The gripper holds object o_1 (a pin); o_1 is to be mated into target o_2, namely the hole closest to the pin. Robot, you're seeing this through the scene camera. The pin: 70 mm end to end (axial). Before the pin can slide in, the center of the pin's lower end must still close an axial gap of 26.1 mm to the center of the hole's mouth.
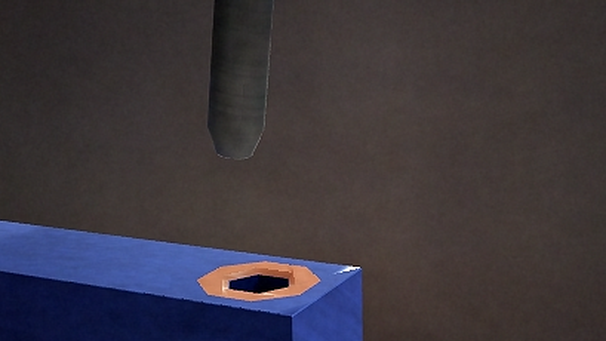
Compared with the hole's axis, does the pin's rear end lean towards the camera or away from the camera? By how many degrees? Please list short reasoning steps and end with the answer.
If it were straight, the pin would be seen about 78° from end-on
It's seen about 73° from end-on
Its rear end leans 78 - 73 = 5° towards the camera, so its leading end points away from the camera
So: towards, 5 degrees
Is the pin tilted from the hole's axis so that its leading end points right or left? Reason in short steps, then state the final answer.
Leading end at [234, 154]
20 mm back along its center line: [241, 41]
If it were straight, that would be at [229, 39]
The difference has a component of 12.2 px right
At about 5.87 px/mm, that's 12.2 / 5.87 = 2.1 mm
Its rear end leans asin(2.1 / 20) = 6° that way, so its leading end points left
So: left
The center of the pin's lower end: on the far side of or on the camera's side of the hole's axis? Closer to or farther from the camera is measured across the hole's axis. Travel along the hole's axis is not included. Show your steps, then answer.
Leading end at [234, 154], hole at [258, 280]
Gap along the axis ≈ 26.1 mm
Pushed straight in, it lands at [239, 293]
Its miss has a component of 12.3 px towards the camera
Scale that way ≈ 1.71 px/mm
Offset = 12.3 / 1.71 = 7.2 mm
So: camera's side
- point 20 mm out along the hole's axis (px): [254, 177]
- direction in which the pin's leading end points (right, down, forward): [-0.10, 0.92, 0.38]
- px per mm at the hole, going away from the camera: 1.7
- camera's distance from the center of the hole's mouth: 21.3 cm
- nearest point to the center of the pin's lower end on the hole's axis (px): [253, 145]
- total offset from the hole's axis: 8.1 mm
